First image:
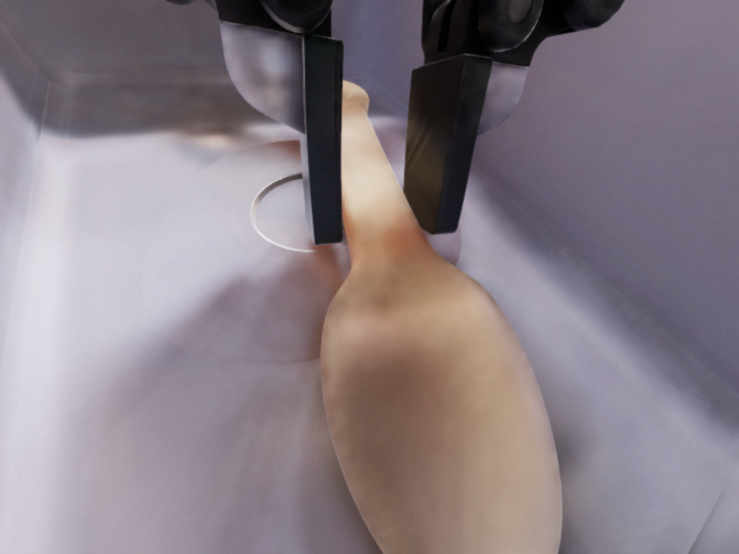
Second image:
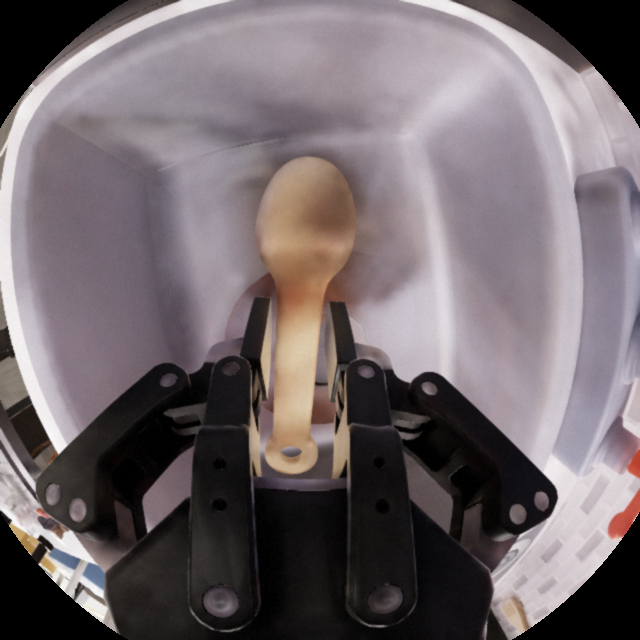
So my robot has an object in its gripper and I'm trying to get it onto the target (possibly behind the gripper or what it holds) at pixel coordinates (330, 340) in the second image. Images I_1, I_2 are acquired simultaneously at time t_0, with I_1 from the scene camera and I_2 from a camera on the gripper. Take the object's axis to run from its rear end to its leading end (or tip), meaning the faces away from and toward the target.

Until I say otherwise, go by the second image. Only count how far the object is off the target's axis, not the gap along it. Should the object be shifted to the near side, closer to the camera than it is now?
No
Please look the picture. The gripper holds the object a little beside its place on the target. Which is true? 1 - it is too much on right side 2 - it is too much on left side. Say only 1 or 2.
2
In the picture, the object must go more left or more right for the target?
More right
